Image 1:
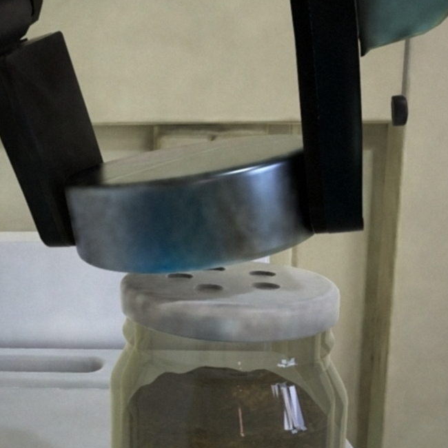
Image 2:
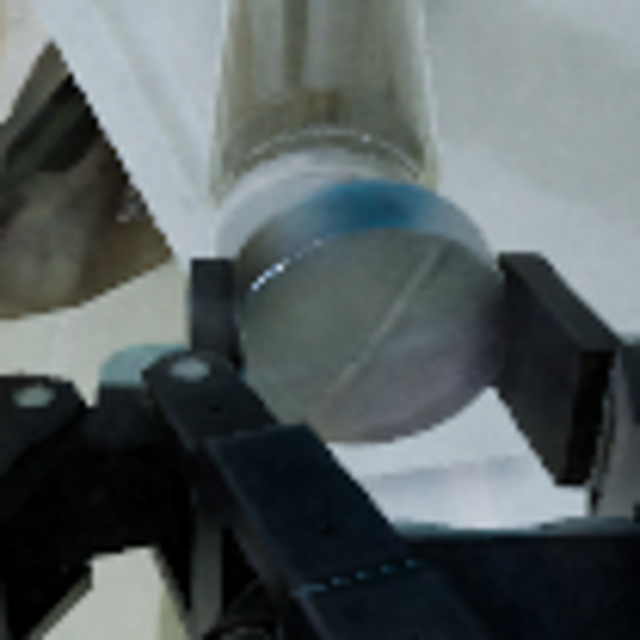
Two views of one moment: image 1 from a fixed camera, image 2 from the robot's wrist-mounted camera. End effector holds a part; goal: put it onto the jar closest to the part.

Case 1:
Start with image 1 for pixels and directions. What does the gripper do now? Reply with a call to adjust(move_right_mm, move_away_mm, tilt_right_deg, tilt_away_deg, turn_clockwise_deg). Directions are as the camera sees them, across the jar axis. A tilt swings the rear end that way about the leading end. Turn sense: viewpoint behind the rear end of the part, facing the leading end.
adjust(5.4, -1.6, 8, 8, 0)
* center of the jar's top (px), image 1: (224, 278)
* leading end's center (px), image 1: (195, 231)
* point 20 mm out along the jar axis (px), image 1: (227, 167)
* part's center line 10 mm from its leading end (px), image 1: (187, 179)
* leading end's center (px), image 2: (357, 294)
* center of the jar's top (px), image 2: (322, 257)
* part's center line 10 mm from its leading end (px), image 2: (366, 332)
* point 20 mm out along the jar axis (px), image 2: (323, 345)
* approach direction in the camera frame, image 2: [0.09, -0.76, 0.65]
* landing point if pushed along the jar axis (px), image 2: (355, 259)
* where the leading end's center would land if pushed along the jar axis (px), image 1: (195, 275)
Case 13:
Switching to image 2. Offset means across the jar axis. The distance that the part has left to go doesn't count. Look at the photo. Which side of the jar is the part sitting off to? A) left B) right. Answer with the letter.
B
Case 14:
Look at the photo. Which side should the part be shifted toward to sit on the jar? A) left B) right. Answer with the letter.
A
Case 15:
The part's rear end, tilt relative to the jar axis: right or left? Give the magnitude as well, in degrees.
7° right
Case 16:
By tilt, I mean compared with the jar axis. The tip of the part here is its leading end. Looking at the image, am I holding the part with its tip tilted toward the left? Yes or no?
Yes
